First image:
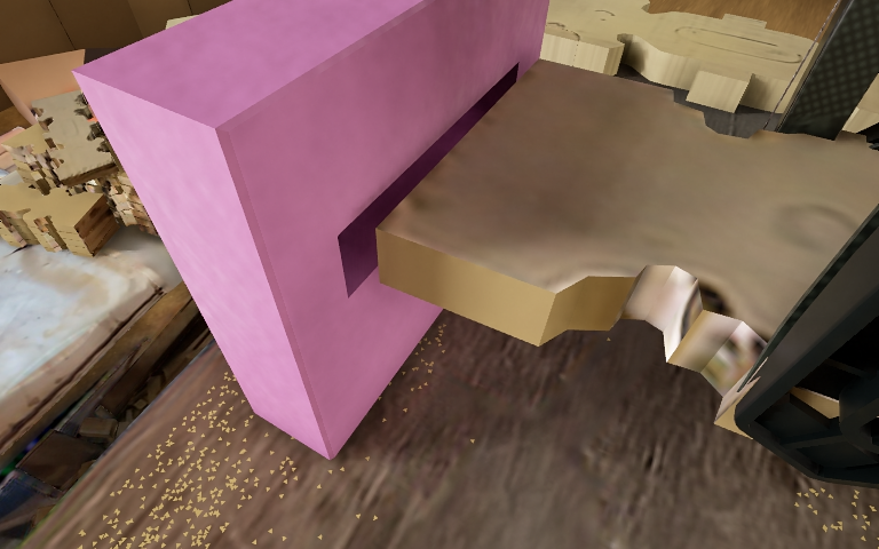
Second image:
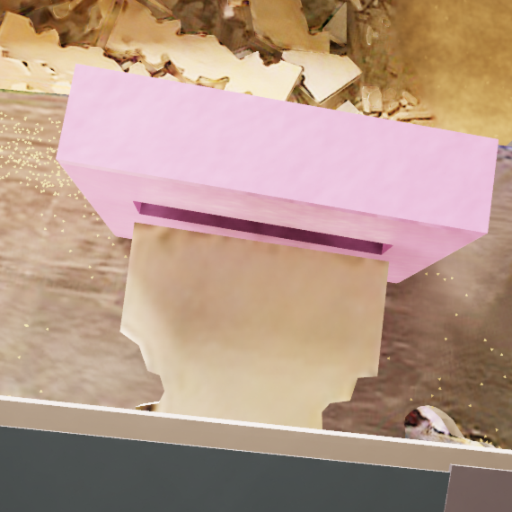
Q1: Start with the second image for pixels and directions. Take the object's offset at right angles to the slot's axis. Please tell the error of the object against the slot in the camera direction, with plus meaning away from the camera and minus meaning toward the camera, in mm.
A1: -4.1 mm

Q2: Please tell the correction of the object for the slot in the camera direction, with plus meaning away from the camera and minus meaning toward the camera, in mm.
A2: +4.1 mm

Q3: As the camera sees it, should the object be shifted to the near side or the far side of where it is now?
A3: the far side
